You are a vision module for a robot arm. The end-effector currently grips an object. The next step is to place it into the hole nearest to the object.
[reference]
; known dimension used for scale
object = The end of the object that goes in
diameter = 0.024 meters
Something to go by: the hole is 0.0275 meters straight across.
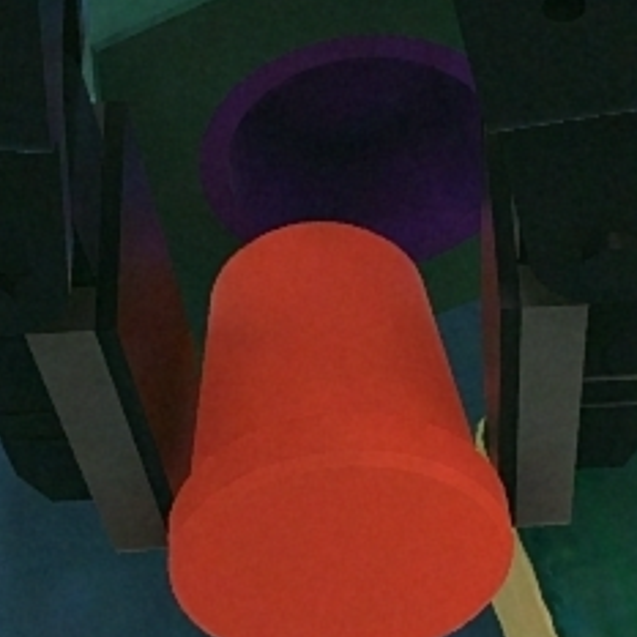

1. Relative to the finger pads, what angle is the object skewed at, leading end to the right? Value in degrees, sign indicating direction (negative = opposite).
-4
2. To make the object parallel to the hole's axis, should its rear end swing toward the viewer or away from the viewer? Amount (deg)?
Away, 5 deg
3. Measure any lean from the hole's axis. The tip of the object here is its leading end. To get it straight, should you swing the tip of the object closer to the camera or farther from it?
closer
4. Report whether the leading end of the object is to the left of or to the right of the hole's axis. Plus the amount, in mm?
Left, 6.6 mm
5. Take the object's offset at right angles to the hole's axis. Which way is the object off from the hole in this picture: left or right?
left
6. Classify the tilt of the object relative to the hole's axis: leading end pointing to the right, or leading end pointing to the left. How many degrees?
Right, 1 deg
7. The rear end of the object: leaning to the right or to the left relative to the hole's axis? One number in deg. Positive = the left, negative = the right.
1
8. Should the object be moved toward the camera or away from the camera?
toward the camera
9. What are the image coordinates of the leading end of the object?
[318, 296]
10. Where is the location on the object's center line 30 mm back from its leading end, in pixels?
[341, 535]
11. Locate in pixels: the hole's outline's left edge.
[227, 180]
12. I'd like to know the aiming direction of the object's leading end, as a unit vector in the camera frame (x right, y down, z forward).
[-0.17, -0.75, 0.64]
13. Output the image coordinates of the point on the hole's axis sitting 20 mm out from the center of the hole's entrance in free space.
[390, 311]
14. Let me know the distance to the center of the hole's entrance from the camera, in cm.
19.2 cm
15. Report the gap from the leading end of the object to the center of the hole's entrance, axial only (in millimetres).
15.1 mm
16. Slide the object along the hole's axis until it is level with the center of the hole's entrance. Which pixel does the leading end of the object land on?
[302, 185]
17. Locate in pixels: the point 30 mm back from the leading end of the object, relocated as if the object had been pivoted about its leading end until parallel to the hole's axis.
[353, 551]
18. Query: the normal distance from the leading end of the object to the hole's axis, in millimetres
6.9 mm
